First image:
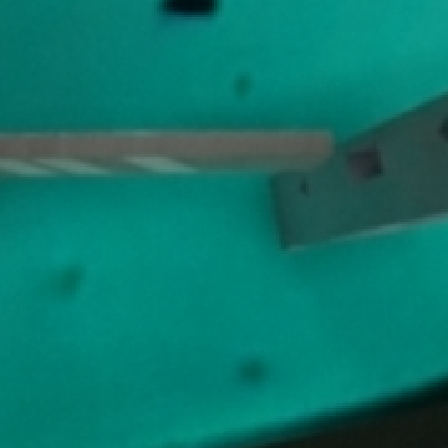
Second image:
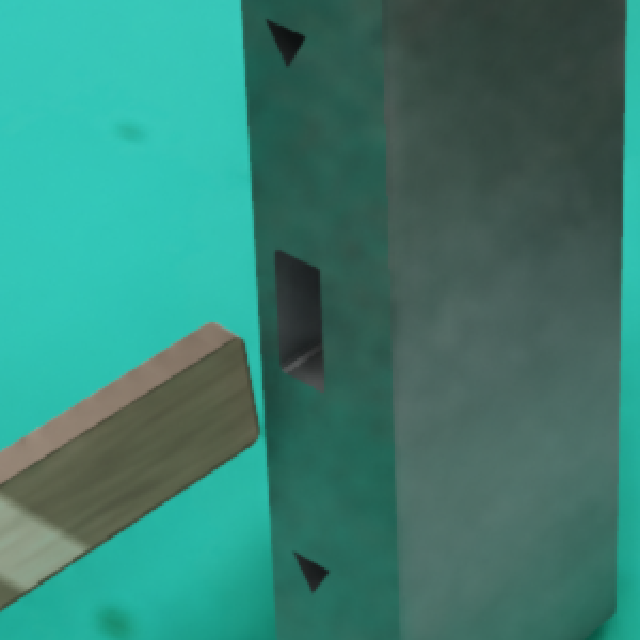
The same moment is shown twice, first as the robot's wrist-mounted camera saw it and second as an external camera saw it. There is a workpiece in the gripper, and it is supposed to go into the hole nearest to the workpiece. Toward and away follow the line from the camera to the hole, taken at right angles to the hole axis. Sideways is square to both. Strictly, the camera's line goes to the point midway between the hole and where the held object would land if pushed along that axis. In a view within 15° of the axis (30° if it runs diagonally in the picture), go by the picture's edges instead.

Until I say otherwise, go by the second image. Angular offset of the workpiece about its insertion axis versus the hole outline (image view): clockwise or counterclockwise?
counterclockwise
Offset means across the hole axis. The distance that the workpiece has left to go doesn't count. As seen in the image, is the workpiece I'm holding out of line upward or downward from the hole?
downward
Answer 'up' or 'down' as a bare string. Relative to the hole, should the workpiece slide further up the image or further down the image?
up
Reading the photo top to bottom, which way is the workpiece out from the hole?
Toward the bottom
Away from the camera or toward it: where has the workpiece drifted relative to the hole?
Away from it
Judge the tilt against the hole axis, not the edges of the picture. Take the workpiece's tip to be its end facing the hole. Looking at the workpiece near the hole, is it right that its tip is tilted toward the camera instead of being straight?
Yes
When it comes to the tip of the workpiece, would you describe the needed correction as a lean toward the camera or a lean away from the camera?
Away
